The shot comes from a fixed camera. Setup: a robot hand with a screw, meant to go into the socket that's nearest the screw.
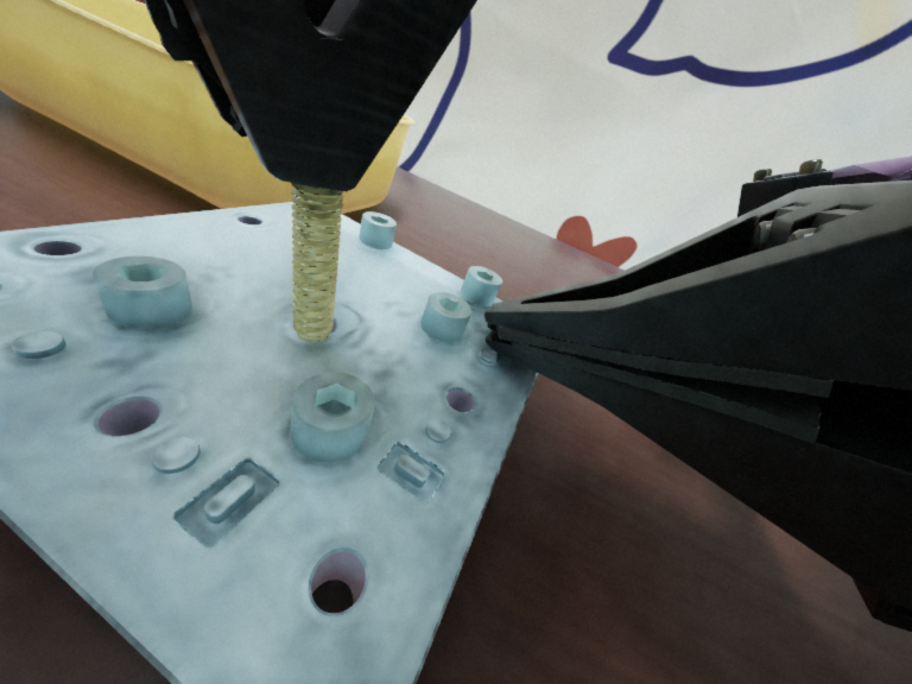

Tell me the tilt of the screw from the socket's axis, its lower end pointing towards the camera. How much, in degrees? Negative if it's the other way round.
0

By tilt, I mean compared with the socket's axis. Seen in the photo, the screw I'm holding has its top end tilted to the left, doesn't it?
Yes

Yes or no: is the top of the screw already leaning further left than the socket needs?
yes

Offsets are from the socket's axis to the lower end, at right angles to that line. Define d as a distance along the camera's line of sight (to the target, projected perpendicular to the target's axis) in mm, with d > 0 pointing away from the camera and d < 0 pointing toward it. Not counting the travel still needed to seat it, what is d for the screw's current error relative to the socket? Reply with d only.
-6.3

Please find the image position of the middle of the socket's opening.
(318, 323)

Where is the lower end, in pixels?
(314, 334)

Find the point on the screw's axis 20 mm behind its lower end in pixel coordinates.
(317, 250)

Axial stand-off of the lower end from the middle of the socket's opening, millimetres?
1.6 mm

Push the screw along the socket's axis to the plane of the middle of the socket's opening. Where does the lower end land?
(313, 339)

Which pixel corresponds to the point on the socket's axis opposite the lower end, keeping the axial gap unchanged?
(319, 317)
